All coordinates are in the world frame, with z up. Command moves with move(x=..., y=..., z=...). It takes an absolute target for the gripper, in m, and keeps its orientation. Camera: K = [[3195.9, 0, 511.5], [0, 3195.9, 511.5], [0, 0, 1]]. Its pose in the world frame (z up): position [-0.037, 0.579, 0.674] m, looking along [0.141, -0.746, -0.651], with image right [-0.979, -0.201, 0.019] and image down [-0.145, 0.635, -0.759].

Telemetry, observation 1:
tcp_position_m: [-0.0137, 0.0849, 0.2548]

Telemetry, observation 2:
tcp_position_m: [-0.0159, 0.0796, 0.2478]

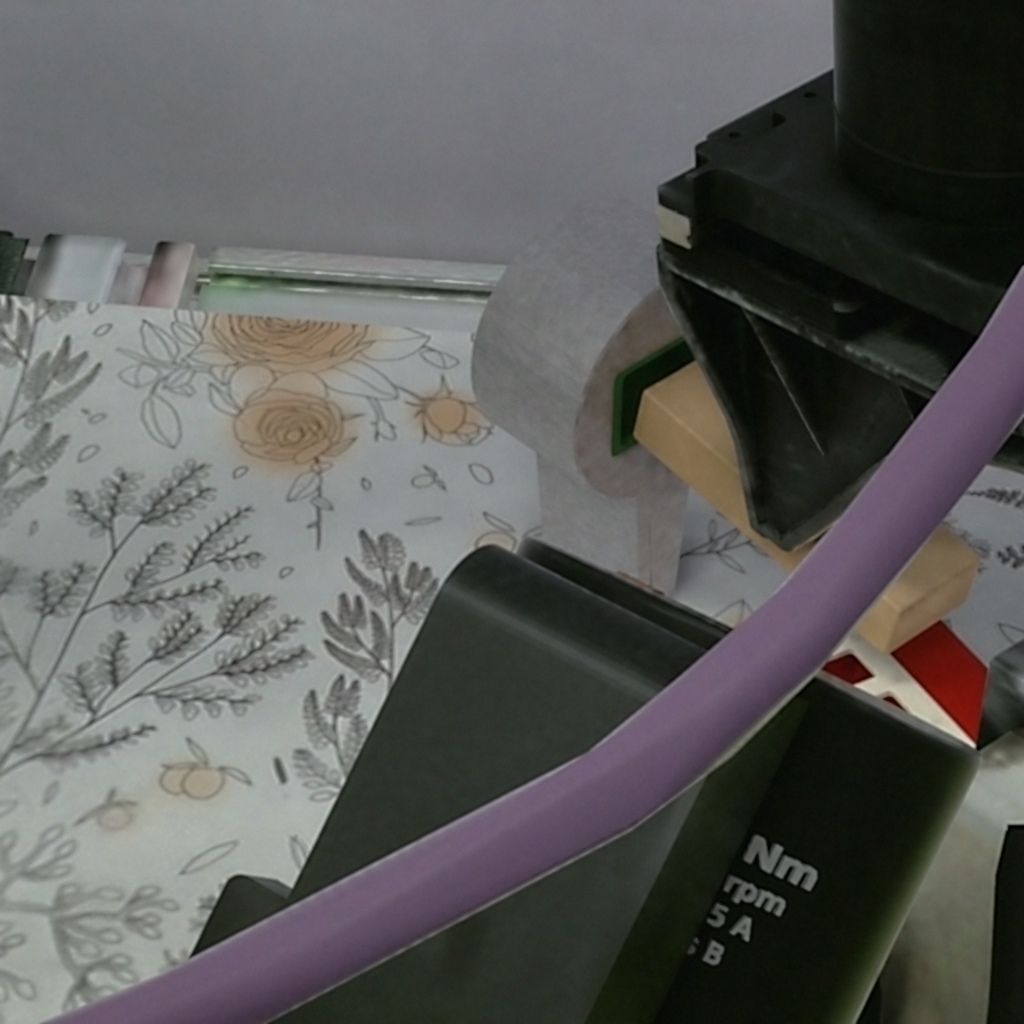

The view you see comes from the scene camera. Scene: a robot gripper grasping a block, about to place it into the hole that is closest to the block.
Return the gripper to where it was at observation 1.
move(x=-0.0137, y=0.0849, z=0.2548)
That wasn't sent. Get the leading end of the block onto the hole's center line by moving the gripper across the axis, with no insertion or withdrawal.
move(x=-0.0163, y=0.0790, z=0.2475)
